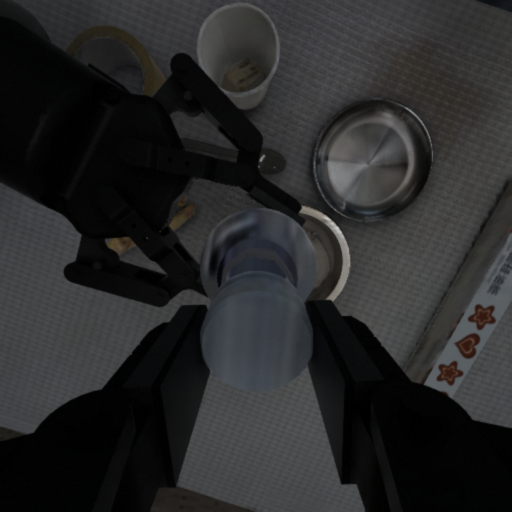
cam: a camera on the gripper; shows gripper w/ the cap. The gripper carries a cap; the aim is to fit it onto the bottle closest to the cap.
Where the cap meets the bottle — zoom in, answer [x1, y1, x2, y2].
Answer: [160, 160, 370, 370]
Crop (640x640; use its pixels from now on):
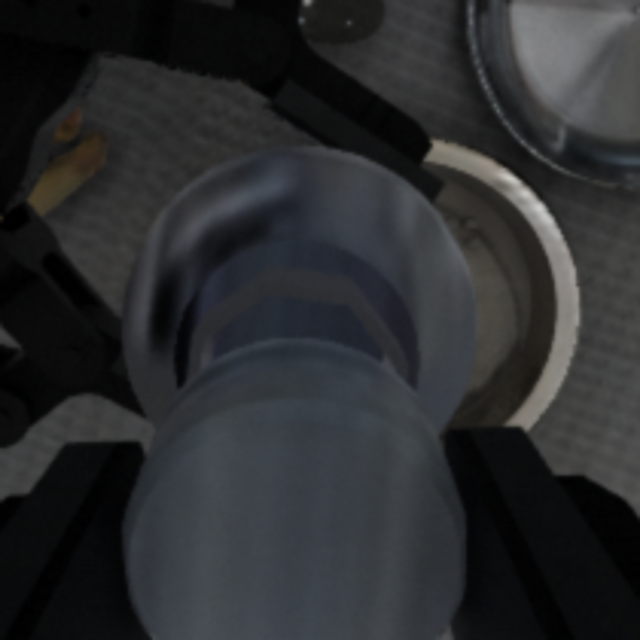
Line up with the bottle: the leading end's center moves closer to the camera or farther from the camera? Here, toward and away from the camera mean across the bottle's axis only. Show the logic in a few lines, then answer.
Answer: Leading end at [295, 475], bottle at [293, 393]
Gap along the axis ≈ 4.8 mm
Pushed straight on, it lands at [297, 459]
Its miss has a component of 65.9 px farther from the camera
Scale that way ≈ 8.58 px/mm
Offset = 65.9 / 8.58 = 7.7 mm
So: Closer
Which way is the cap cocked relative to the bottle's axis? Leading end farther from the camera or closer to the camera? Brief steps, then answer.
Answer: Leading end at [295, 475]
10 mm back along its center line: [295, 528]
If it were straight, that would be at [293, 516]
The difference has a component of 12.7 px farther from the camera
At about 9.91 px/mm, that's 12.7 / 9.91 = 1.3 mm
Its tail end leans asin(1.3 / 10) = 7° that way, so its leading end points closer to the camera
So: Closer
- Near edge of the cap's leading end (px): [307, 338]
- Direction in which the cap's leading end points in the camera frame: [0.01, -0.29, 0.96]
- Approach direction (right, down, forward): [0.03, -0.16, 0.99]
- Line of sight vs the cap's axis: 29°
